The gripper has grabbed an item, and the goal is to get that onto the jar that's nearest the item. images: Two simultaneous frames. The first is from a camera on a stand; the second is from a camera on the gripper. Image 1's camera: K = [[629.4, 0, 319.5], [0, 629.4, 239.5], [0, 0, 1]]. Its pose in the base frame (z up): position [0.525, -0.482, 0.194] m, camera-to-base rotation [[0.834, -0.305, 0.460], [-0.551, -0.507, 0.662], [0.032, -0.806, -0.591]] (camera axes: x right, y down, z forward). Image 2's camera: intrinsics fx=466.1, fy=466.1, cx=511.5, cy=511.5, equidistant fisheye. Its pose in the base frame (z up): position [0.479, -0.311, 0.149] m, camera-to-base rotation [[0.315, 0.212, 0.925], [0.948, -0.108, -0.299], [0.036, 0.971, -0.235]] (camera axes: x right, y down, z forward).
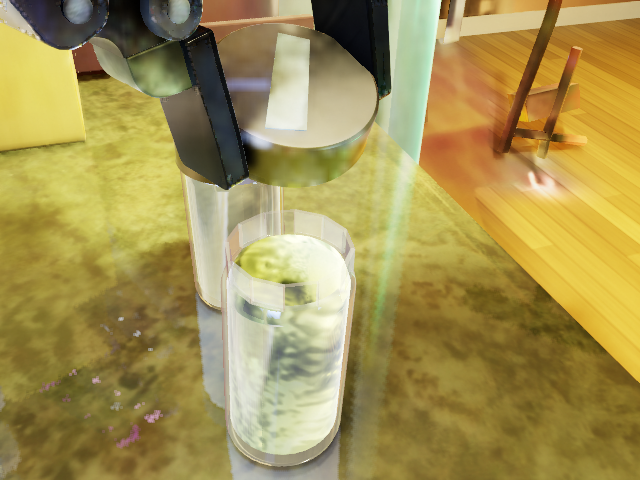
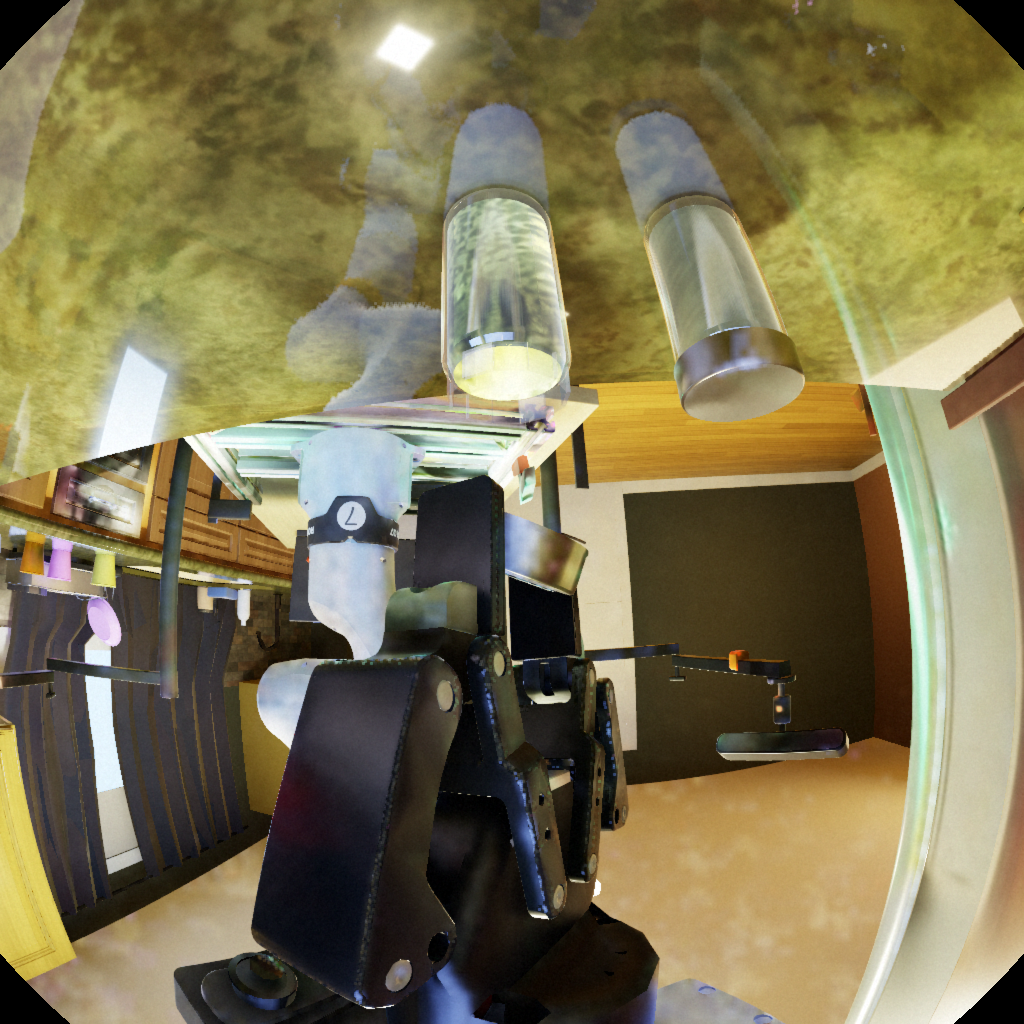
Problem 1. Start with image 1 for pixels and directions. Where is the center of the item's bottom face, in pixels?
(283, 119)
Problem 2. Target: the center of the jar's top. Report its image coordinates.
(289, 245)
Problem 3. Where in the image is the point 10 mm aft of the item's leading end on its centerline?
(289, 91)
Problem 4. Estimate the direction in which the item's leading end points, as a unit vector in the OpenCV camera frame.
[-0.20, 0.54, 0.82]
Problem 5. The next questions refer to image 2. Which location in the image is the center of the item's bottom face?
(513, 526)
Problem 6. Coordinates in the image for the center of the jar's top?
(508, 399)
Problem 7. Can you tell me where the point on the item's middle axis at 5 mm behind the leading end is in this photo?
(507, 543)
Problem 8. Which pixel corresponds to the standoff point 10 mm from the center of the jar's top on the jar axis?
(509, 427)
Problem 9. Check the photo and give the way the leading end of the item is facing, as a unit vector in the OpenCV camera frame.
[0.34, -0.93, 0.15]
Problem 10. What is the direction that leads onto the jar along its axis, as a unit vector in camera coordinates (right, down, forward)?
[-0.04, -0.97, 0.24]
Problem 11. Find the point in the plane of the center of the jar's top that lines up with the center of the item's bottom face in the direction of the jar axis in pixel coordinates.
(508, 396)
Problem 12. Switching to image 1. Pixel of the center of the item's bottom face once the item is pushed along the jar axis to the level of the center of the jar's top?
(283, 245)
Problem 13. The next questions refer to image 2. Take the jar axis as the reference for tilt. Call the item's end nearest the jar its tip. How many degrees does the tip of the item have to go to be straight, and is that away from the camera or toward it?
4°, away from the camera
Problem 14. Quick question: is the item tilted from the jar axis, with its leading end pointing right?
Yes
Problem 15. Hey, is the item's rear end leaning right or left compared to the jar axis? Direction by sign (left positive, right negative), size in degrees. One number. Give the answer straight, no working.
22
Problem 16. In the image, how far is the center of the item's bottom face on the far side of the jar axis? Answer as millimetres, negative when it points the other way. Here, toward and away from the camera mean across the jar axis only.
-1.7
